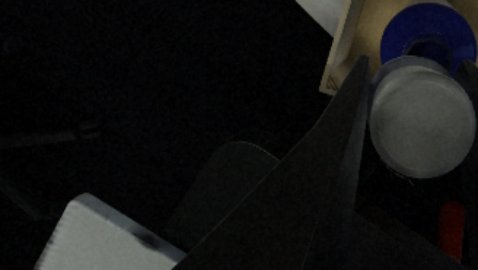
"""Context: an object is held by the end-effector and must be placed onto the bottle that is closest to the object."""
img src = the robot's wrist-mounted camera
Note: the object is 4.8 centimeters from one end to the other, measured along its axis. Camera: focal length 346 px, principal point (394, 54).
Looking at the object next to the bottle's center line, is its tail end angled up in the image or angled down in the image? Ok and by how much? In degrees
Up, 11°

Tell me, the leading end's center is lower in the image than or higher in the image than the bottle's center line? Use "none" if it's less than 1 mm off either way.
Lower

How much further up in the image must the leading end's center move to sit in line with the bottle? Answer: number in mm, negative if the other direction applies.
4

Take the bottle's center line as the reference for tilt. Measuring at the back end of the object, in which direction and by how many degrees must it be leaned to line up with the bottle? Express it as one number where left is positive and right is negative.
+7°

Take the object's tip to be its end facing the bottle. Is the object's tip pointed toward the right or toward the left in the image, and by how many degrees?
Toward the left, 7°

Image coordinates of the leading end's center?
(409, 98)

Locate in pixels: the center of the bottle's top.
(427, 62)

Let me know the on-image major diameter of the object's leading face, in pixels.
85 px

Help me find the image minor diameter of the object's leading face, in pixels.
83 px

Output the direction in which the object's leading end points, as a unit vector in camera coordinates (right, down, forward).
[-0.03, 0.01, 1.00]

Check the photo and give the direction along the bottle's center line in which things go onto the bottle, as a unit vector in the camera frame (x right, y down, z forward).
[0.10, -0.19, 0.98]

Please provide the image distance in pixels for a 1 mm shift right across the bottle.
2.3

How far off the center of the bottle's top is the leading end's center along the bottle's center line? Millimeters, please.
Can't tell exactly from nearly end-on: about 32 to 48 mm. A side view would settle it.

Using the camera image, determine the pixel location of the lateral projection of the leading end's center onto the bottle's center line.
(426, 87)

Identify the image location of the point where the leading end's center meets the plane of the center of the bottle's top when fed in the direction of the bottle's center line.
(414, 71)

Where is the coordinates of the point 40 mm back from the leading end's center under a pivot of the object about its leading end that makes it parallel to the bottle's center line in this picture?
(399, 153)
